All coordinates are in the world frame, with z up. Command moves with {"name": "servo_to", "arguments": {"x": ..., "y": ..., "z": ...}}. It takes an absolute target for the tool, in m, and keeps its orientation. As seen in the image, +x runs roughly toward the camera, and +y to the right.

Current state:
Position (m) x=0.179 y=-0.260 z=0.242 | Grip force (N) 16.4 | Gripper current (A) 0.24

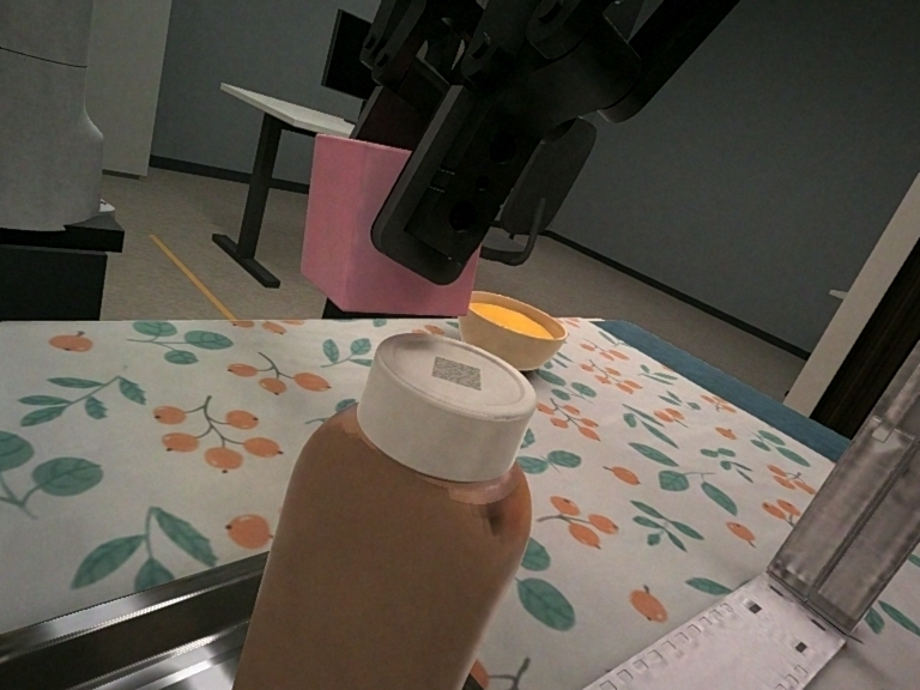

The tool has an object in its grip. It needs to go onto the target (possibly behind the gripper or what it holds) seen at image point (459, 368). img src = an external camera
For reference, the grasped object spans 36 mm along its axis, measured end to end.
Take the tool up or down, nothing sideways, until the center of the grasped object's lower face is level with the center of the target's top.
{"name": "servo_to", "arguments": {"x": 0.179, "y": -0.260, "z": 0.235}}
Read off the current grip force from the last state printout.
16.4 N
